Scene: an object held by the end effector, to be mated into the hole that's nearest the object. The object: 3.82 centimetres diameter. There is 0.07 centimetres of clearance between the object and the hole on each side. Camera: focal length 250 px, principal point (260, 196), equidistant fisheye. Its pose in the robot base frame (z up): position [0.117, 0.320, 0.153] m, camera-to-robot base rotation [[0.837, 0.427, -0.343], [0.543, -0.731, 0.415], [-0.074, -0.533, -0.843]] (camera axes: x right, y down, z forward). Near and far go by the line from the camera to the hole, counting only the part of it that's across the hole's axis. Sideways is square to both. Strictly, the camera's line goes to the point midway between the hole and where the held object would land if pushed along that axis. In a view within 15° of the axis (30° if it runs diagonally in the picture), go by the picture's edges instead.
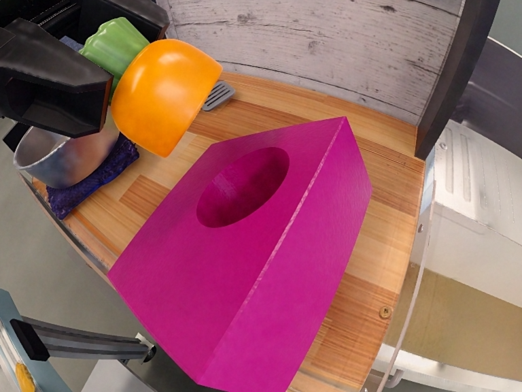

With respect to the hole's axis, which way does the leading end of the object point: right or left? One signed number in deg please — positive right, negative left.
20.9
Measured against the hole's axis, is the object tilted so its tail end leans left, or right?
left
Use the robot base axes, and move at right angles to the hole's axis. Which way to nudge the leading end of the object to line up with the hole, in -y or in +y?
-y
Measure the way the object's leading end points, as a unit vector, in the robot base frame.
[0.68, 0.29, -0.68]
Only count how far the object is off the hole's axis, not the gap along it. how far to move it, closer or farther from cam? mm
closer, 9.1 mm
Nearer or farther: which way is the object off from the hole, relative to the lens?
Farther
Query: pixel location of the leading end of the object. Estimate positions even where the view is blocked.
(193, 112)
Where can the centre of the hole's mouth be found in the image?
(240, 183)
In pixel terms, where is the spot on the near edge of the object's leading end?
(196, 116)
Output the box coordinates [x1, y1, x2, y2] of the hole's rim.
[196, 147, 289, 227]
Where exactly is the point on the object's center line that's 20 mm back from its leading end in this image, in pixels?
(145, 83)
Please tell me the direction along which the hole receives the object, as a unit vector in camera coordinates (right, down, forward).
[0.50, 0.68, 0.54]
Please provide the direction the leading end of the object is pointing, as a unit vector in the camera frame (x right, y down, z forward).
[0.77, 0.44, 0.45]
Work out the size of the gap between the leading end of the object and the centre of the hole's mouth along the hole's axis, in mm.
28.4
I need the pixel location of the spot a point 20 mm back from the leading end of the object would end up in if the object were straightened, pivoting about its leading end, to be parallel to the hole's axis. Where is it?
(159, 66)
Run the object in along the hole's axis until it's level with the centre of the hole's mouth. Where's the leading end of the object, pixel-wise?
(238, 171)
